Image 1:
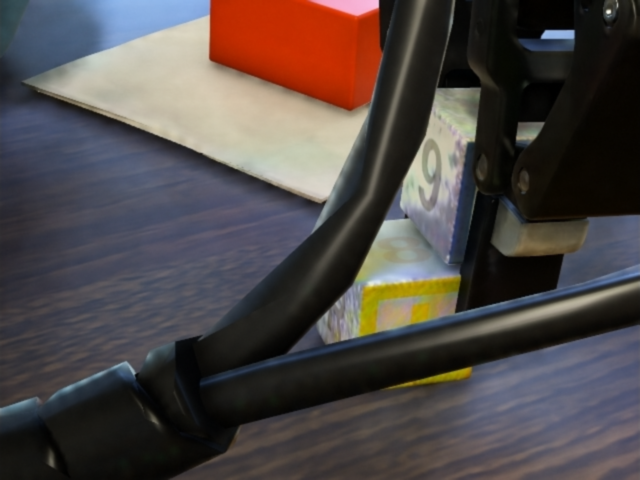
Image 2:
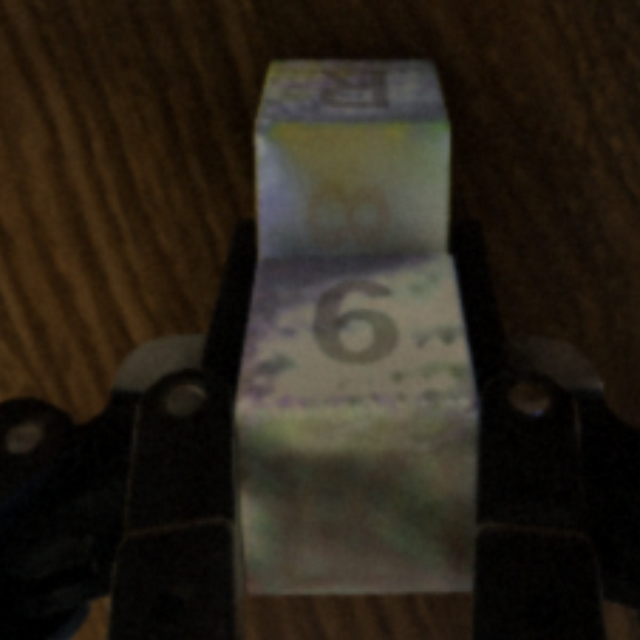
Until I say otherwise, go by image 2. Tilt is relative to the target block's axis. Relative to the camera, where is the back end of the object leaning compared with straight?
Away from the camera
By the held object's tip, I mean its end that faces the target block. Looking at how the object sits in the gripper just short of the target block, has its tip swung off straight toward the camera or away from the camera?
Its tip has swung 4° toward the camera.
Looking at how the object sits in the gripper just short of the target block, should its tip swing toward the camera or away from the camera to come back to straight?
Its tip should swing 4° away from the camera.
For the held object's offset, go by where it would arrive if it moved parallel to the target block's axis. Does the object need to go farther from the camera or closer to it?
Closer to the camera, by 19.3 mm.
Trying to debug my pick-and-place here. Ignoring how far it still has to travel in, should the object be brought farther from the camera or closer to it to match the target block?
Closer
